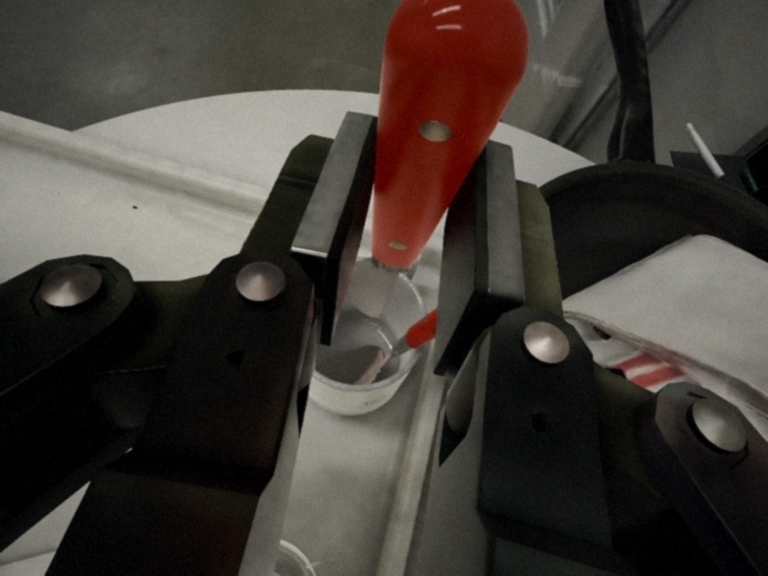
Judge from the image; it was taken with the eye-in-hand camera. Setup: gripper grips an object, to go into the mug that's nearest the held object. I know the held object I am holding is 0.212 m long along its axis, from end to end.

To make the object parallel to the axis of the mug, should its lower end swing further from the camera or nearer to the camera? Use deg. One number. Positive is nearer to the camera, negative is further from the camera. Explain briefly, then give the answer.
If it were straight, the object would be seen about 20° from end-on
It's seen about 10° from end-on
Its back end leans 20 - 10 = 10° nearer to the camera, so its lower end points further from the camera
Answer: 10
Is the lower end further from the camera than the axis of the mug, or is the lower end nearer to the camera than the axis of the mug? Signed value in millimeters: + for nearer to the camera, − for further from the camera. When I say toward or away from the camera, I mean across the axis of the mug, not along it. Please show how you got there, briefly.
Lower end at (370, 315), mug at (358, 319)
Gap along the axis ≈ 14.4 mm
Pushed straight in, it lands at (368, 323)
Its miss has a component of 2.4 px nearer to the camera
Scale that way ≈ 1.65 px/mm
Offset = 2.4 / 1.65 = 1.5 mm
Answer: 1.5
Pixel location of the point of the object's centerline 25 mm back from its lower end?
(372, 307)
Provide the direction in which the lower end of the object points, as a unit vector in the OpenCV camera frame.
[-0.07, 0.22, 0.97]
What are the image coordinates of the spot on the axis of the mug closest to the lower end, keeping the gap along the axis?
(359, 310)
